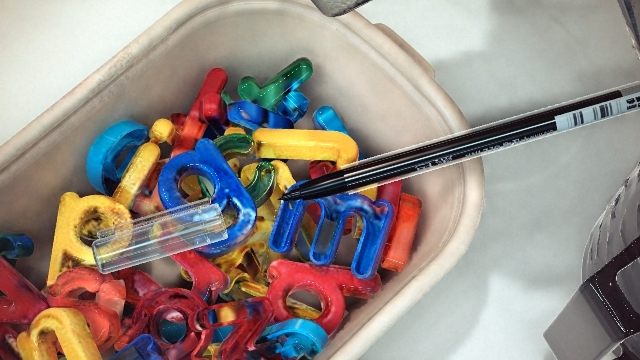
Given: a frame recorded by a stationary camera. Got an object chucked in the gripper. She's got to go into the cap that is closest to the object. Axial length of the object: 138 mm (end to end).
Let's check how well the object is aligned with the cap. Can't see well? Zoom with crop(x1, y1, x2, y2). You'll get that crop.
crop(190, 90, 380, 280)
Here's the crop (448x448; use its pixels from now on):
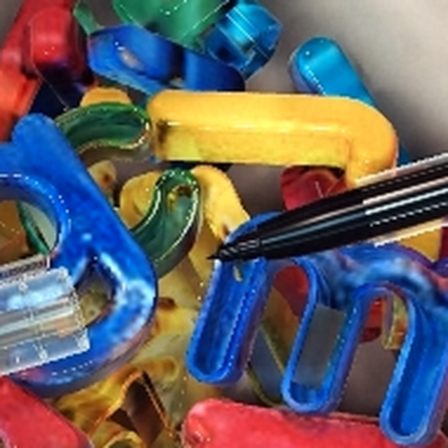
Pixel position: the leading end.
[203, 259]
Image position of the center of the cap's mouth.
[76, 308]
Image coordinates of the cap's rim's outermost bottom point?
[86, 341]
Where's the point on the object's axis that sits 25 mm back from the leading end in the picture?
[408, 200]
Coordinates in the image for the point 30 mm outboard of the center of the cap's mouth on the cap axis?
[318, 235]
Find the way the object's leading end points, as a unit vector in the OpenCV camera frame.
[-0.96, 0.28, -0.03]
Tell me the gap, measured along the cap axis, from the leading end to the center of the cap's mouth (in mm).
16.2 mm
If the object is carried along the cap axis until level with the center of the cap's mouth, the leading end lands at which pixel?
[71, 299]
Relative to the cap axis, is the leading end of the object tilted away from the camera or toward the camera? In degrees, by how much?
0°
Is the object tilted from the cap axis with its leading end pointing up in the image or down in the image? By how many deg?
0°
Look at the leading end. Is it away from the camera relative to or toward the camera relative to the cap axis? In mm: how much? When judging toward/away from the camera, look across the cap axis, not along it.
Unclear from this view: probably between 10.0 mm toward and 7.0 mm away. I'd look again from closer, or from another side.
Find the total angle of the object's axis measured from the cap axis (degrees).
1°
